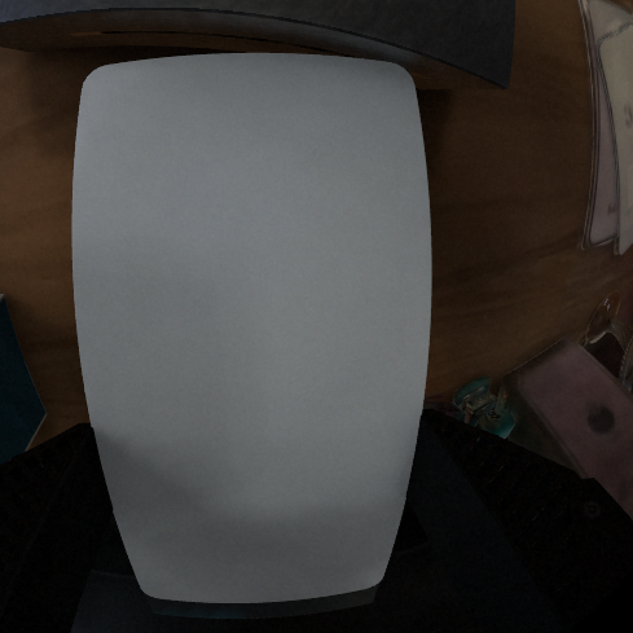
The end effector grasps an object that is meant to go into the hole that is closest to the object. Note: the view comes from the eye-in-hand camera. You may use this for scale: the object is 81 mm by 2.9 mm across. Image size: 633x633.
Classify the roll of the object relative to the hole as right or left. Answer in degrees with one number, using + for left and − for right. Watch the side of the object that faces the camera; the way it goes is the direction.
1.8
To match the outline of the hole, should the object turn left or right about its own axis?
right
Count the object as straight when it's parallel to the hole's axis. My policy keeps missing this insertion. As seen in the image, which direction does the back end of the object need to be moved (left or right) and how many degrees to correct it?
Left, 7.4 degrees
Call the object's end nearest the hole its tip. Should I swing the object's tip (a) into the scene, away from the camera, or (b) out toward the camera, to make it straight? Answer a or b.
b
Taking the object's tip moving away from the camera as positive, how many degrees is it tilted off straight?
23.4°
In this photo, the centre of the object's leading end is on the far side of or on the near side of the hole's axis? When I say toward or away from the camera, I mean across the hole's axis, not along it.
near side
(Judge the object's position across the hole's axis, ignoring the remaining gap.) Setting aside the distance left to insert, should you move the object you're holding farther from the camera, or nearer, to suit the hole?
Farther
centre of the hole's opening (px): [253, 38]
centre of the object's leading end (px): [249, 55]
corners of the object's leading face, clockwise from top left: [95, 65], [401, 62], [396, 68], [99, 71]
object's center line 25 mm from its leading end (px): [252, 154]
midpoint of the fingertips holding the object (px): [257, 438]
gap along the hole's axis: 6 mm
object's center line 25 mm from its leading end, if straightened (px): [236, 156]
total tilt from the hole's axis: 24.5°
